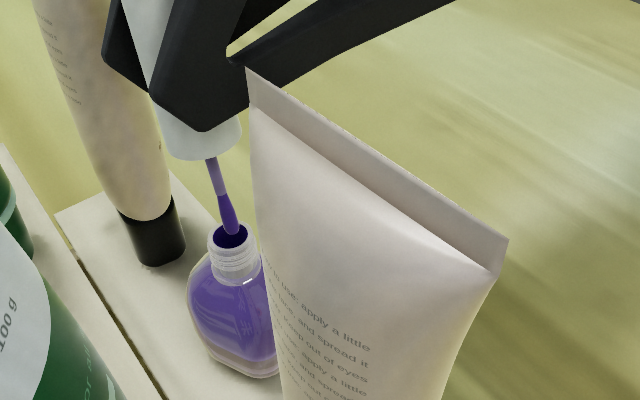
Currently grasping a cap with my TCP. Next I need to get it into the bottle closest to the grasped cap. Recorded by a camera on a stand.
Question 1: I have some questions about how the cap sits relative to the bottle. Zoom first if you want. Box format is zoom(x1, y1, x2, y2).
zoom(130, 100, 320, 290)
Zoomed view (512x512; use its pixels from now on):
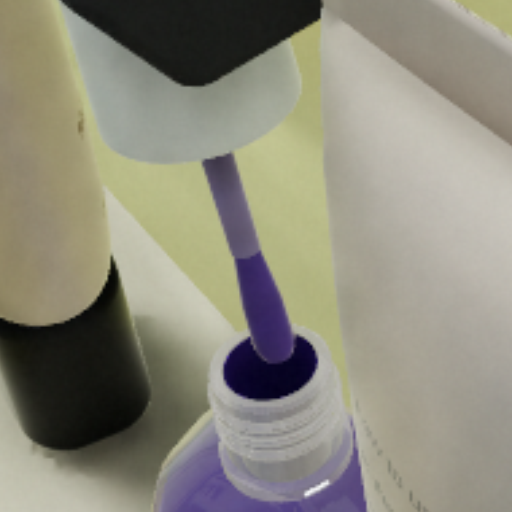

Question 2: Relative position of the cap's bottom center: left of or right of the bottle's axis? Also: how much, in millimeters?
1.0 mm right

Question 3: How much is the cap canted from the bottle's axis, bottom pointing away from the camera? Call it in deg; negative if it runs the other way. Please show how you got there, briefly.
If it were straight, the cap would be seen about 44° from end-on
It's seen about 52° from end-on
Its top leans 52 - 44 = 8° away from the camera, so its bottom points toward the camera
Answer: -8

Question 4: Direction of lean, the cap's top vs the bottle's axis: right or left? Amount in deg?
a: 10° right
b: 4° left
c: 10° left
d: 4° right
b

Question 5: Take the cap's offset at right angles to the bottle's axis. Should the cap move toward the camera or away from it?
away
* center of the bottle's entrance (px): [269, 364]
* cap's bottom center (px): [278, 353]
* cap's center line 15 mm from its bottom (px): [238, 227]
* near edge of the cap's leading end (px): [280, 366]
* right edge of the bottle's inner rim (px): [315, 354]
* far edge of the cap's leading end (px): [275, 340]
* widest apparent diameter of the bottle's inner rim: 93 px
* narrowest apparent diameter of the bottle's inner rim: 67 px
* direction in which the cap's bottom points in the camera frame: [0.14, 0.78, 0.61]
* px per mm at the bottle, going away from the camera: 7.5
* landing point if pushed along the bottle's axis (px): [283, 382]
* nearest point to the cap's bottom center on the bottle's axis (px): [263, 335]
